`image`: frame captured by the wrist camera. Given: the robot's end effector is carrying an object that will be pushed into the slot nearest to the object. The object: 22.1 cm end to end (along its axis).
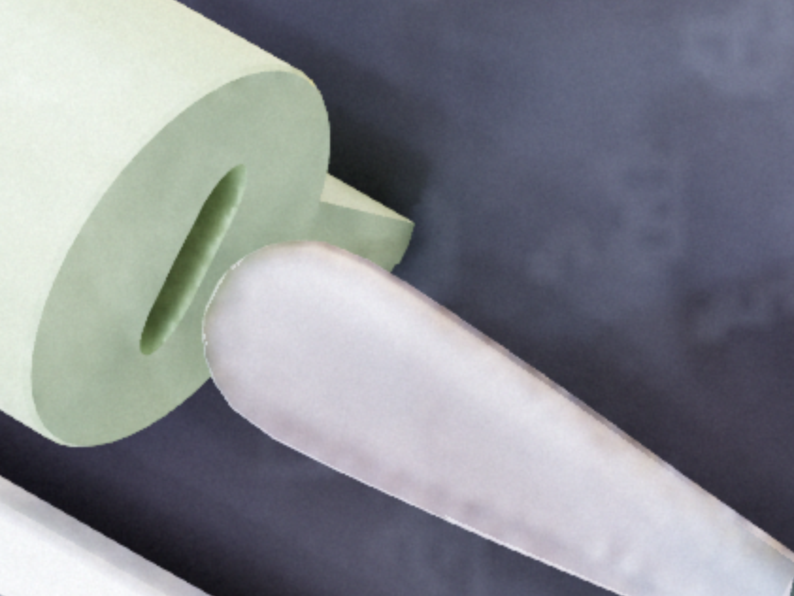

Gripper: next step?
Swing the object's tail end 8.6° to the near side, pivoting on its leading end. Shift the object 1.5 mm toward the top of the picture and 4.8 mm to the far side. Then push it straight in.

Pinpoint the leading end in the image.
[215, 289]

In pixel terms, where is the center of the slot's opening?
[193, 260]

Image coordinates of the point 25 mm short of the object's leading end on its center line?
[428, 410]

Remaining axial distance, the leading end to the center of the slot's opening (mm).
6.0 mm

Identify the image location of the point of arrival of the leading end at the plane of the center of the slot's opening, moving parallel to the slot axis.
[167, 261]
